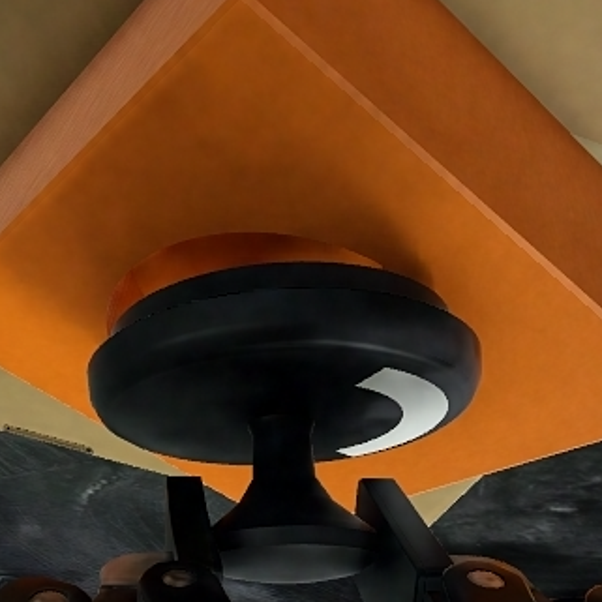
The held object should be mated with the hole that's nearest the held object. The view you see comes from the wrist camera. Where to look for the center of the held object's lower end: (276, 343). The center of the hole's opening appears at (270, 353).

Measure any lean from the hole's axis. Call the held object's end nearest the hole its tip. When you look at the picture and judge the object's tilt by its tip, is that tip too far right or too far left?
The tip is too far left.

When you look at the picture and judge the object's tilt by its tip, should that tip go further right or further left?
The tip should go further right.

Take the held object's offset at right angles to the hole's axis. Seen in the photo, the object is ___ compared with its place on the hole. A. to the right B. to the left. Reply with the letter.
A

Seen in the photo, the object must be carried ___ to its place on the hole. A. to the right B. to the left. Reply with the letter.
B

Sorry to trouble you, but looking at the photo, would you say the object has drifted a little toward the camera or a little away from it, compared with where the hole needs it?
toward

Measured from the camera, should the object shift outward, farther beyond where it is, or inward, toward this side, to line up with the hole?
Outward

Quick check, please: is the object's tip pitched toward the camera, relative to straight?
Yes

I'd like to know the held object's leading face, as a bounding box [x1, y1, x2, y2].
[109, 261, 450, 400]

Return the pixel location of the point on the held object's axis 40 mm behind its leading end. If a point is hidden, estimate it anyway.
(287, 540)

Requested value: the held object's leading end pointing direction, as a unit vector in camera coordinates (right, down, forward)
[0.00, -0.93, 0.36]

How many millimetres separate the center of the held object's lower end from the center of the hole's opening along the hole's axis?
10.6 mm

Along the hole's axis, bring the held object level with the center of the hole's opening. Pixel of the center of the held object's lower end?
(283, 303)
